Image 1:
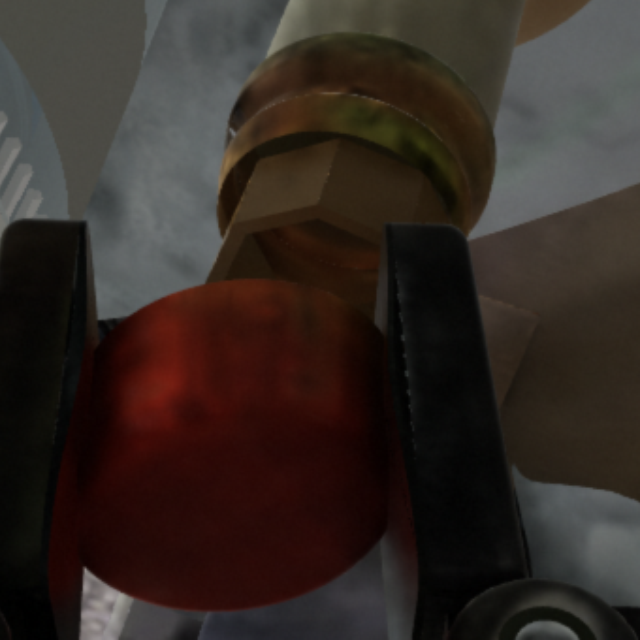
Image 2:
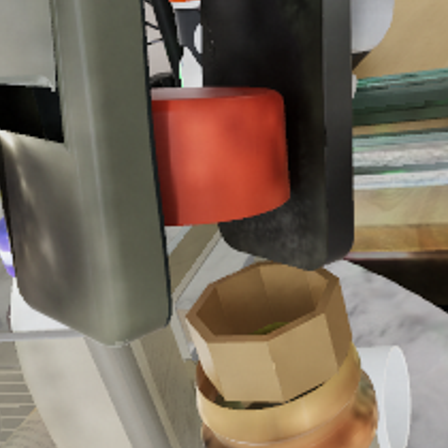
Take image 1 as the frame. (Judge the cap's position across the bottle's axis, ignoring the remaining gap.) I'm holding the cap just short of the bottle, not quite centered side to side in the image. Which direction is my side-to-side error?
Leftward.

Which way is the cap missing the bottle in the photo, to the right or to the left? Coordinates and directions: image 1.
It's missing it to the left.

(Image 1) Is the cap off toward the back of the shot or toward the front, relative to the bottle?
Toward the front

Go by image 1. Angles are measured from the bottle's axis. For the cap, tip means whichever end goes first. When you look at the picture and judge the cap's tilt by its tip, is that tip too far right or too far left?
The tip is too far left.

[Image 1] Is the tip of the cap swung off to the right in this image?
No.
